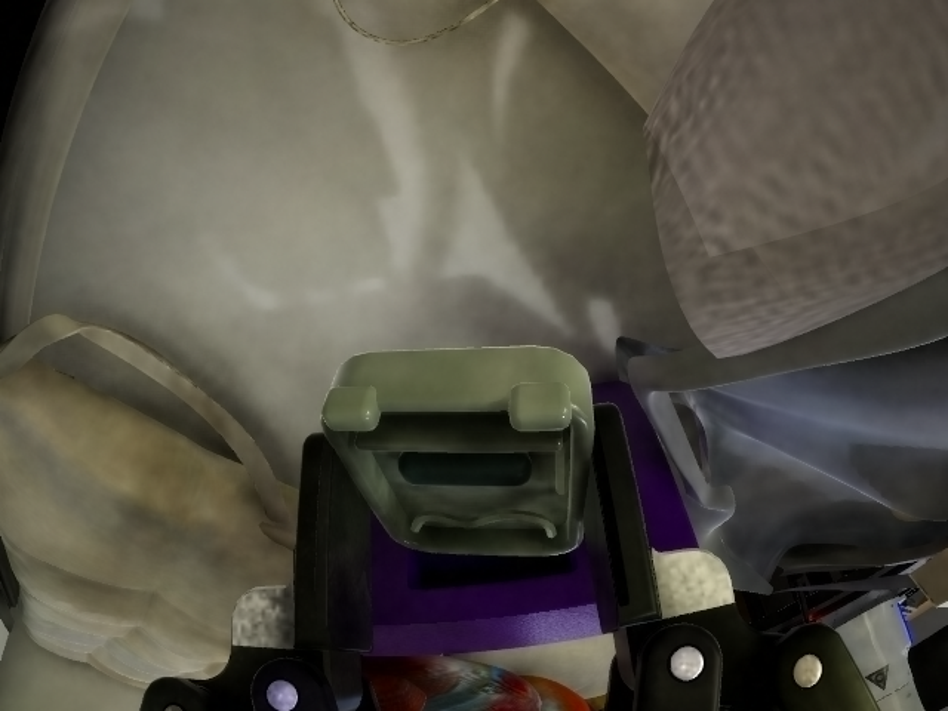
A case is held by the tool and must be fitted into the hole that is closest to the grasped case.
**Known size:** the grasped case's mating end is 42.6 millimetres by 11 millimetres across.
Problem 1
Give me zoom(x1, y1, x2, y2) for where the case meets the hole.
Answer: zoom(280, 291, 700, 711)
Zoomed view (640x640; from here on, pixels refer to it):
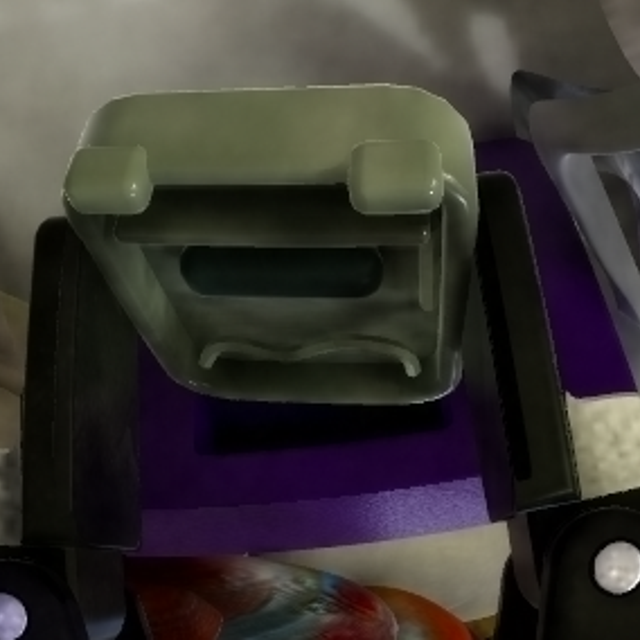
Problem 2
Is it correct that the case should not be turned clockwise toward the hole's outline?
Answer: Yes
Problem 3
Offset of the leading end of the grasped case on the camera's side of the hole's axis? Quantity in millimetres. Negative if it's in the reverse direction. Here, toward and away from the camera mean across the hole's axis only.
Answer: 0.4
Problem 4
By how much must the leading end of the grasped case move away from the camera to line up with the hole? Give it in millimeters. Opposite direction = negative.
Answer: 0.4
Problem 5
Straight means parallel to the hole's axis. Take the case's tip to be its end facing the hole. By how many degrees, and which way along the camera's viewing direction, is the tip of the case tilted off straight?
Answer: 4° away from the camera
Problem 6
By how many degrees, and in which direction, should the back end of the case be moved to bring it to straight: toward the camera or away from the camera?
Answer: 4°, away from the camera
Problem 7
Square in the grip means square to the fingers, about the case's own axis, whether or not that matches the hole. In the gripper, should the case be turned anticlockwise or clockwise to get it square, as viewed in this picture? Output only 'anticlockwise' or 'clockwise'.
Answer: anticlockwise
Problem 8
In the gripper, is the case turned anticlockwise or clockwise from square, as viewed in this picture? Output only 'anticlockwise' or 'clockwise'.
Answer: clockwise
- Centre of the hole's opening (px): (320, 412)
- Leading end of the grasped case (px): (320, 374)
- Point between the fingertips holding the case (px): (279, 226)
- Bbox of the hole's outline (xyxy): [193, 364, 454, 456]
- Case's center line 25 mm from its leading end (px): (300, 293)
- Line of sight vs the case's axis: 25°
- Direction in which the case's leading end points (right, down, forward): [0.13, 0.71, 0.69]
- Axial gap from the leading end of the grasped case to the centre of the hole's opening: 14.3 mm
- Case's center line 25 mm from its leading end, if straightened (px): (300, 282)
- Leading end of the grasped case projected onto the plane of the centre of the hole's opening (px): (329, 412)
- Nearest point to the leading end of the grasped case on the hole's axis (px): (310, 374)
